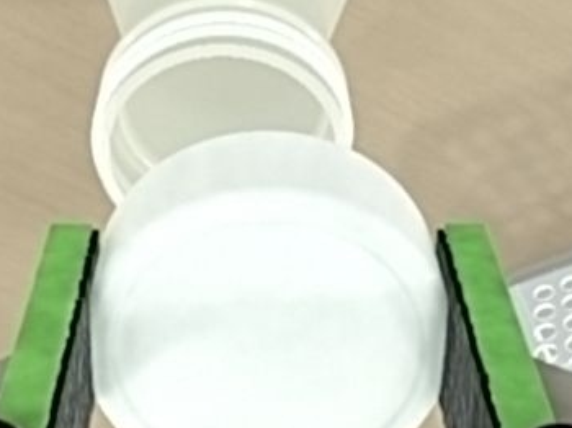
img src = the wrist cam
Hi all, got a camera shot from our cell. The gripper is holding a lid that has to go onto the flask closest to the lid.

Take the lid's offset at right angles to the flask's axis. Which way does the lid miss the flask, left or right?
right
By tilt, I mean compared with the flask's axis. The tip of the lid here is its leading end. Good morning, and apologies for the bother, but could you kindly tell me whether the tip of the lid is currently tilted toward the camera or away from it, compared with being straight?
Away
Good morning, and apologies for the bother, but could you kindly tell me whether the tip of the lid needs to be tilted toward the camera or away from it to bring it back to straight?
Toward
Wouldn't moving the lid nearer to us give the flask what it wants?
Yes
